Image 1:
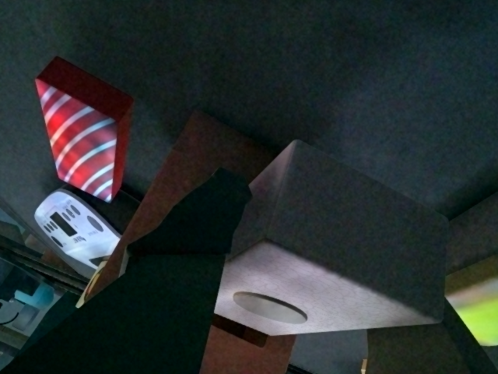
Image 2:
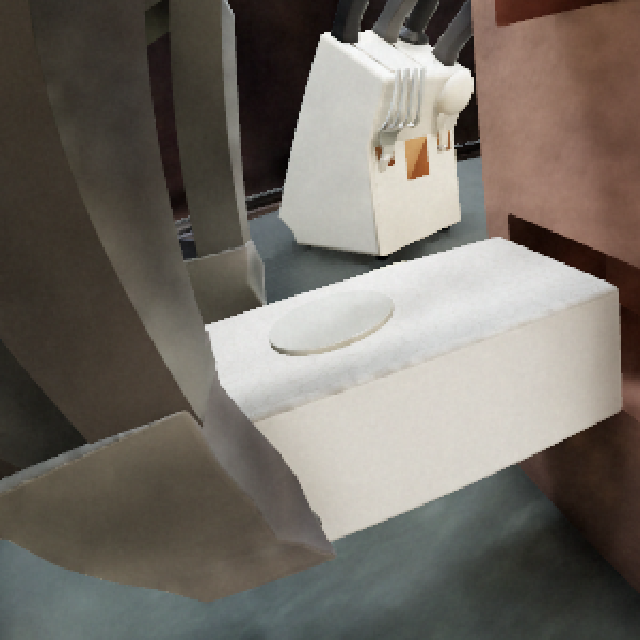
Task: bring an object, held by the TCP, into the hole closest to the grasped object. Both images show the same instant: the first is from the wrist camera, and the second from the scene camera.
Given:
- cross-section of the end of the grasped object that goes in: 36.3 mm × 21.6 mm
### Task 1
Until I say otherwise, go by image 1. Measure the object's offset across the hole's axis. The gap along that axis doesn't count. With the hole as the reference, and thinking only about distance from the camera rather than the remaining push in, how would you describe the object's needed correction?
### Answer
Closer to the camera
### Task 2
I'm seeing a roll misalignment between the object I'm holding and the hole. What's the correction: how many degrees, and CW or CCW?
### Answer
3° CW
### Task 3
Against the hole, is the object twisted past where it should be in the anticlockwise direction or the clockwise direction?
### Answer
anticlockwise
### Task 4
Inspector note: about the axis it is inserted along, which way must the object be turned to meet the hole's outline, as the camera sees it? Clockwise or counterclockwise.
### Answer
clockwise
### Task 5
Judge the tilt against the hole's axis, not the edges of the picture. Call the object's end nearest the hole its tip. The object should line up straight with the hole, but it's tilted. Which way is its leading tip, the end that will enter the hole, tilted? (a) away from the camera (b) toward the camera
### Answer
b
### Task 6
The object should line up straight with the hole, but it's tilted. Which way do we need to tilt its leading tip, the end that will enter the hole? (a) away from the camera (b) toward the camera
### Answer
a
